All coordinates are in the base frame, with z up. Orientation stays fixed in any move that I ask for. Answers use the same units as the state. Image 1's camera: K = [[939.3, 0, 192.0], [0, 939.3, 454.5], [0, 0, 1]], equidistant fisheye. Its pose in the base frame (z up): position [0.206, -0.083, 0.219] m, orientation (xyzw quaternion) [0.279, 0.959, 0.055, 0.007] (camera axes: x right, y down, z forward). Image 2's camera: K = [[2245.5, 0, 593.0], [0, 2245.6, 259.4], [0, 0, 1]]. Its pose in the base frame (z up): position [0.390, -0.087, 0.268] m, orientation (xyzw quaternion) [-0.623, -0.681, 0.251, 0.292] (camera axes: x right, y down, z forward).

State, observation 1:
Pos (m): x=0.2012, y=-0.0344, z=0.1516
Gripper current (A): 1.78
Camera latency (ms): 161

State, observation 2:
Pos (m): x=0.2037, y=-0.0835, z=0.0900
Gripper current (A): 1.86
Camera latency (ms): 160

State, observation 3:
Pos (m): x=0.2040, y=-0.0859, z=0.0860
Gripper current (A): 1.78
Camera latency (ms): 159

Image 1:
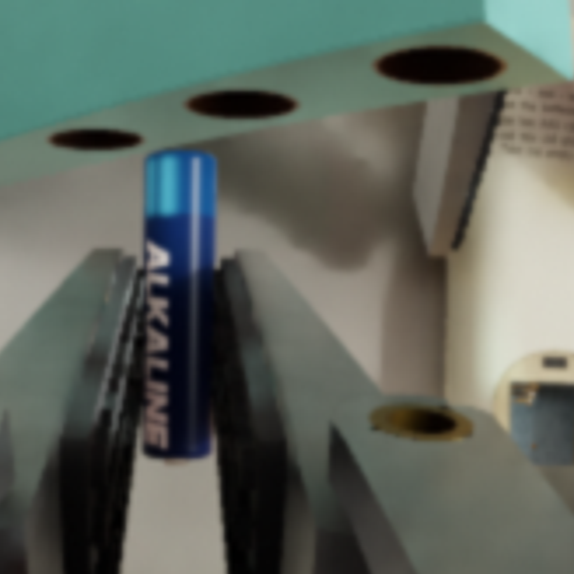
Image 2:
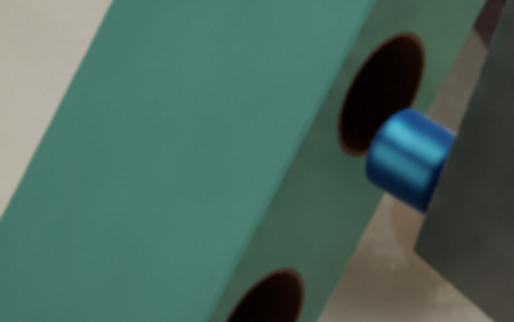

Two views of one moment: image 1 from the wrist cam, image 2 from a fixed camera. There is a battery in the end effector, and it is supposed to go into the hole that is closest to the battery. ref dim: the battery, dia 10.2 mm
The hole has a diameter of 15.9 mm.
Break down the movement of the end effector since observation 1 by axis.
x=0.0028, y=-0.0515, z=-0.0656
